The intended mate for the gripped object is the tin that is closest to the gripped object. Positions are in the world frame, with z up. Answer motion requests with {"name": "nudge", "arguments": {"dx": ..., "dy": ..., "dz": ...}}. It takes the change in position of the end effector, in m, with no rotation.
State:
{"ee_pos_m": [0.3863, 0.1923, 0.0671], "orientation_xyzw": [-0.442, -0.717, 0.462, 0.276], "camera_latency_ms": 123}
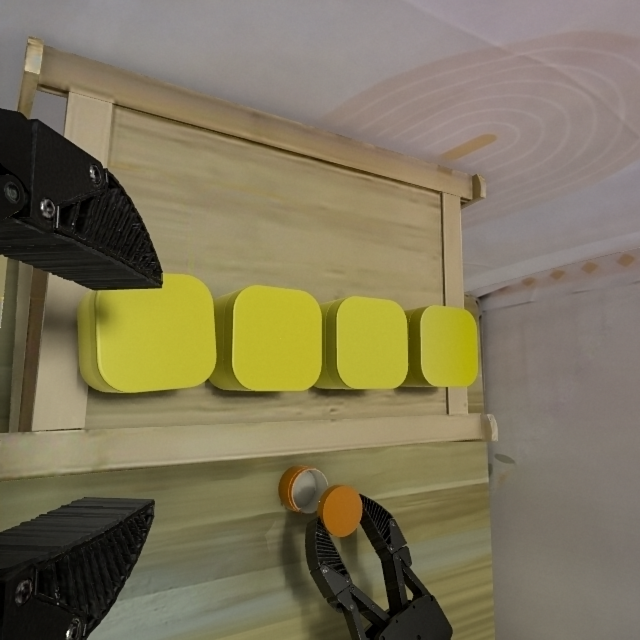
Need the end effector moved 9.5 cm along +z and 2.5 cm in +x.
{"name": "nudge", "arguments": {"dx": 0.0250, "dy": 0.0000, "dz": 0.0950}}
